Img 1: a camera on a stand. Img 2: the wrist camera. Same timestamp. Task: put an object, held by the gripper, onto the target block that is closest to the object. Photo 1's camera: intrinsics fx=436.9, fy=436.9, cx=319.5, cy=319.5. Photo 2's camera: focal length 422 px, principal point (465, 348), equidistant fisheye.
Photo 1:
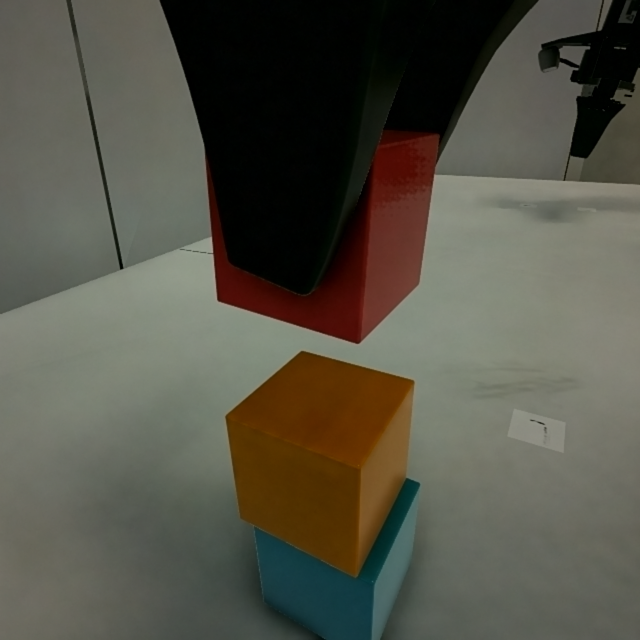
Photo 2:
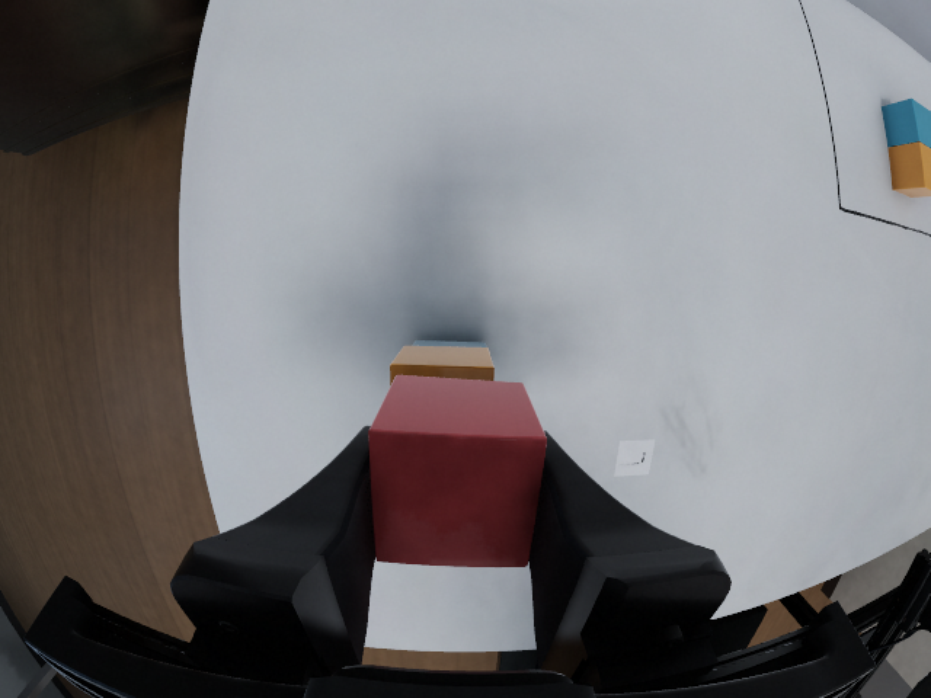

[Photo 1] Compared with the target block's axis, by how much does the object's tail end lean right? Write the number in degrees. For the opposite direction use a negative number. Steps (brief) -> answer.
Leading end at (323, 293)
10 mm back along its center line: (325, 258)
If it were straight, that would be at (323, 258)
The difference has a component of 1.7 px right
At about 3.85 px/mm, that's 1.7 / 3.85 = 0.4 mm
Its tail end leans asin(0.4 / 10) = 2° that way, so its leading end points left
So: 2
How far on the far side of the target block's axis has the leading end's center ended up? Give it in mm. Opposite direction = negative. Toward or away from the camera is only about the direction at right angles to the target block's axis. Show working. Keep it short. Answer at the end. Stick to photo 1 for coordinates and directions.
Photo 1: leading end at (323, 293), target block at (324, 396)
Photo 2: leading end at (457, 436), target block at (441, 415)
Let g be the gap along the axis, d the offset away from photo 1's camera, and s the offset to the right in photo 1
s ≈ 0.2 mm
In photo 1 it looks 27.3 mm out along the axis: 0.81 g + 0.59 d = 27.3
In photo 2 it looks 6.1 mm across the axis (right is positive): 0.82 d + 0.58 s = 6.1
Solving: g = 28.4 mm, d = 7.3 mm
So: 7.3
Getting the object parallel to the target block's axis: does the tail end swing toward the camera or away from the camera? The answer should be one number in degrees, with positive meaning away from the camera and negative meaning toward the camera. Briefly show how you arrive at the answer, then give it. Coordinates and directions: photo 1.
Leading end at (323, 293)
10 mm back along its center line: (325, 258)
If it were straight, that would be at (323, 258)
The difference has a component of 0.3 px toward the camera
At about 1.2 px/mm, that's 0.3 / 1.2 = 0.2 mm
Its tail end leans asin(0.2 / 10) = 1° that way, so its leading end points away from the camera
So: 1
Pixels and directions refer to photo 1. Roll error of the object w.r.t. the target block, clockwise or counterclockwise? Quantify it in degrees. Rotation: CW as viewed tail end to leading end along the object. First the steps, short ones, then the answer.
Across its leading end, its midline runs from (263, 278) to (394, 311)
Matched to the target block, that would run from (262, 278) to (394, 311)
So it's rolled about 1° clockwise
So: Clockwise, 1°
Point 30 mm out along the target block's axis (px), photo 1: (323, 299)
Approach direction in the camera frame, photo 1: [0.02, 0.90, 0.44]
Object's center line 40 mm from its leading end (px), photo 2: (455, 508)
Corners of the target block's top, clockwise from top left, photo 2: (388, 363), (495, 366), (490, 462), (391, 459)
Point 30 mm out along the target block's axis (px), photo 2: (436, 447)
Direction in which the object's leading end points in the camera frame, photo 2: [-0.01, -0.24, 0.97]
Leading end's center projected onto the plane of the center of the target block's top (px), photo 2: (457, 407)
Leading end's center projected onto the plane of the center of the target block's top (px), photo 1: (325, 381)
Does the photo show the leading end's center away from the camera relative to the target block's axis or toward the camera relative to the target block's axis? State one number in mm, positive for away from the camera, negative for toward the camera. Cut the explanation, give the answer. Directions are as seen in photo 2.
-3.8
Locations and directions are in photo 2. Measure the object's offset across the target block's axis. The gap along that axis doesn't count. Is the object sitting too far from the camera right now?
No
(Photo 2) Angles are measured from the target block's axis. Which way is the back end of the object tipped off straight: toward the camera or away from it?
The back end is tipped away from the camera.
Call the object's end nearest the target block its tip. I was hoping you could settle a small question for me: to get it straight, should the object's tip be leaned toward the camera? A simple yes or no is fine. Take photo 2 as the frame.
No
